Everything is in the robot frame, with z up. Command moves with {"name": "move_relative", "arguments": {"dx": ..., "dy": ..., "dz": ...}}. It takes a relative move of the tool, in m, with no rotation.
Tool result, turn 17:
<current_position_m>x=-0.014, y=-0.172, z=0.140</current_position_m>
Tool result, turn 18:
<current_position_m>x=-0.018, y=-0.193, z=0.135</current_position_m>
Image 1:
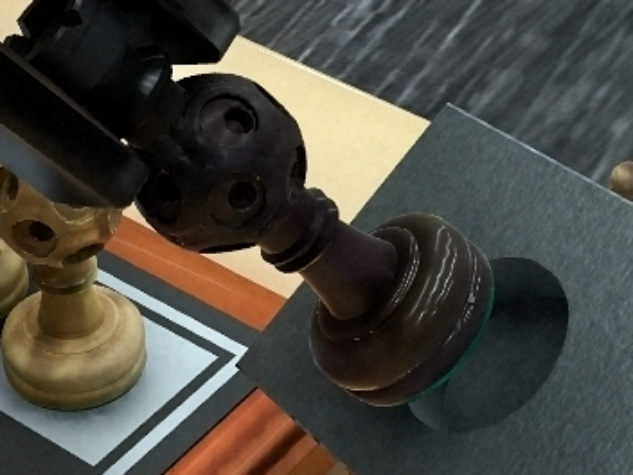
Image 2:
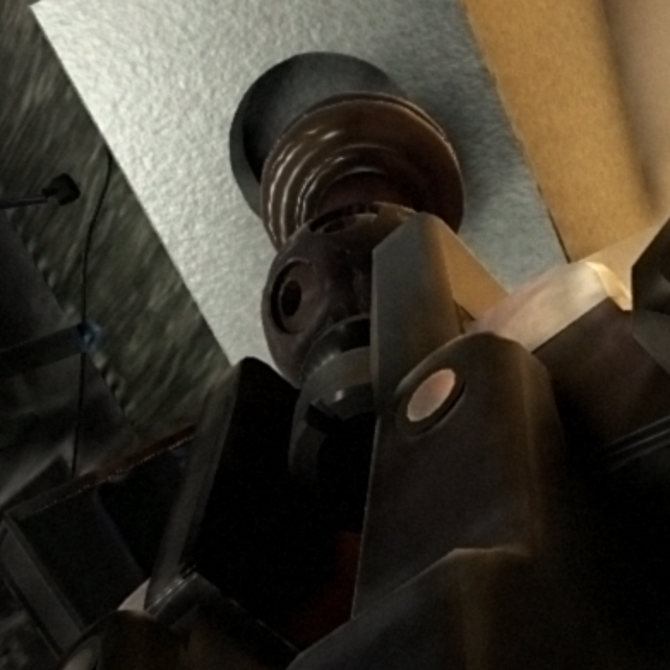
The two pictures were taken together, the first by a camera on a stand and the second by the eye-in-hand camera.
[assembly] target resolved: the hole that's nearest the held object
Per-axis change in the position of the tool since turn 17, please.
x=-0.004, y=-0.021, z=-0.005
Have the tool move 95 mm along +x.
{"name": "move_relative", "arguments": {"dx": 0.095, "dy": 0.000, "dz": 0.000}}
